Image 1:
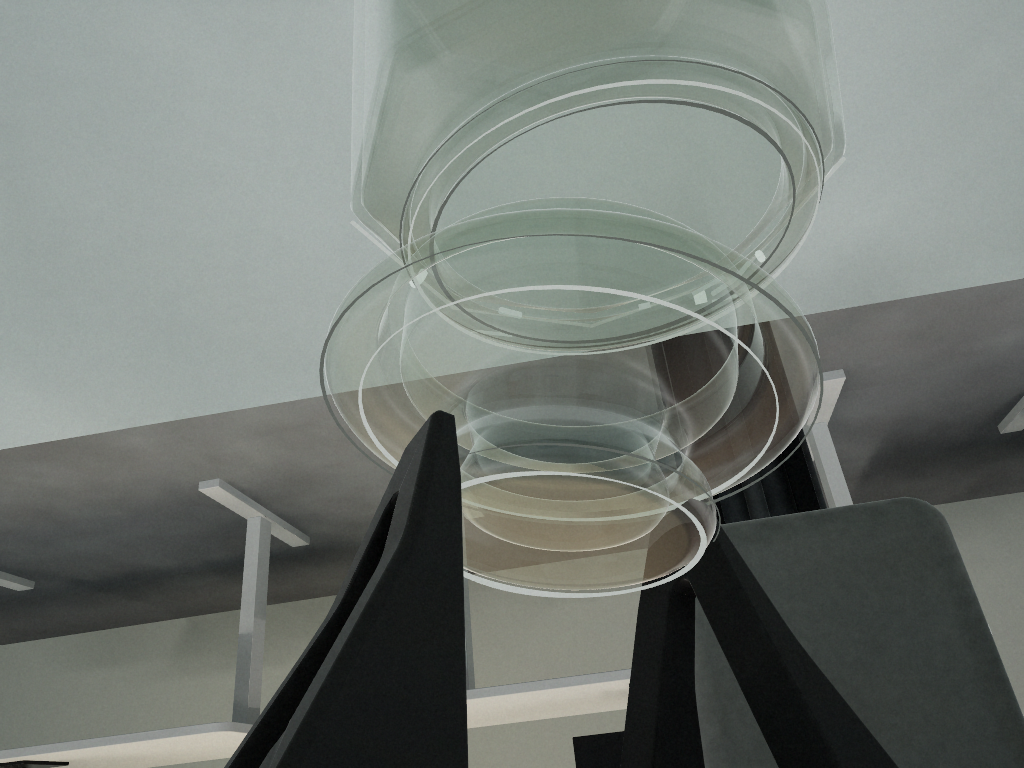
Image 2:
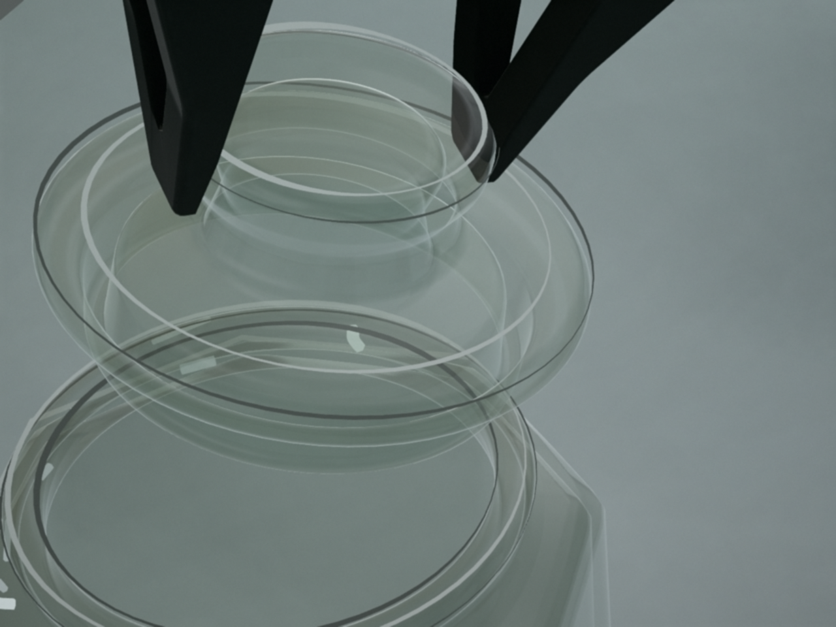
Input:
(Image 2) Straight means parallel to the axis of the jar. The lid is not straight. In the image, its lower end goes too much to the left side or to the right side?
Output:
left
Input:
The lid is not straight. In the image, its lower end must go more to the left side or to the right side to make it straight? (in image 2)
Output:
right
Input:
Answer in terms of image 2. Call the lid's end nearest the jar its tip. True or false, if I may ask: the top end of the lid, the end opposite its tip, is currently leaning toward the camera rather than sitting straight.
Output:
False
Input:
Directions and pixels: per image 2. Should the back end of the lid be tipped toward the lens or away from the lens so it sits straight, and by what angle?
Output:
Toward the lens, 2°
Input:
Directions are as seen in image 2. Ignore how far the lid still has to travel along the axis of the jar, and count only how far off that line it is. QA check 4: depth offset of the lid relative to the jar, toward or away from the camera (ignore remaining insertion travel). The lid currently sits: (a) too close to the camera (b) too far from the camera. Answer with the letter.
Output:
b
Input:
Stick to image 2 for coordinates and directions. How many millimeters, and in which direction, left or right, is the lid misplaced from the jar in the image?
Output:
8.8 mm, right
